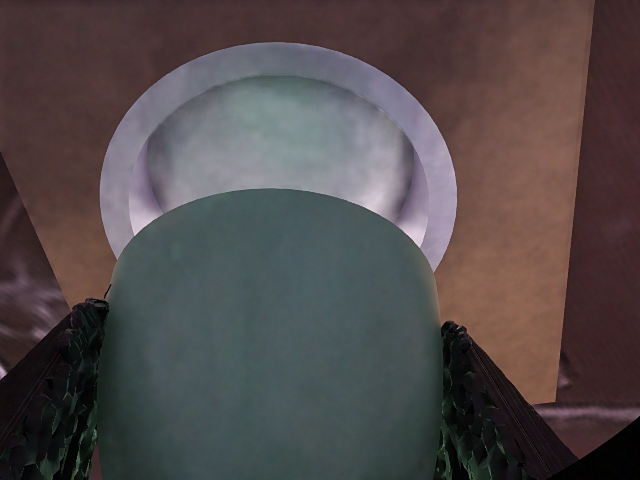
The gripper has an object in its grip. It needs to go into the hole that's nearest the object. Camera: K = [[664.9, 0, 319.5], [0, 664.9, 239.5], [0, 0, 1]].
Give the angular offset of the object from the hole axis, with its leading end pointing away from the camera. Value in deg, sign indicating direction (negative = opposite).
-11
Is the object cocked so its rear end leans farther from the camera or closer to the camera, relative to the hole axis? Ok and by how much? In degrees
farther, 11 degrees
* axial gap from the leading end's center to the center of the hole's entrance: 27 mm
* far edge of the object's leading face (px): [273, 397]
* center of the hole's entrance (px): [280, 217]
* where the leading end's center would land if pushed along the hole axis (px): [277, 231]
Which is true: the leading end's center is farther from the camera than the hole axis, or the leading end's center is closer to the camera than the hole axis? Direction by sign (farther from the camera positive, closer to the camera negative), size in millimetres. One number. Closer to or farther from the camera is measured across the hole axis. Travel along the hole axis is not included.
+4
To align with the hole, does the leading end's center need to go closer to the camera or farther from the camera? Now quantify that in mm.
closer, 4 mm
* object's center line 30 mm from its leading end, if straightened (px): [271, 437]
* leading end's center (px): [275, 310]
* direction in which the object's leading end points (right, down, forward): [-0.02, -0.70, 0.71]
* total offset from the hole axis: 4 mm
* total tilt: 11 degrees
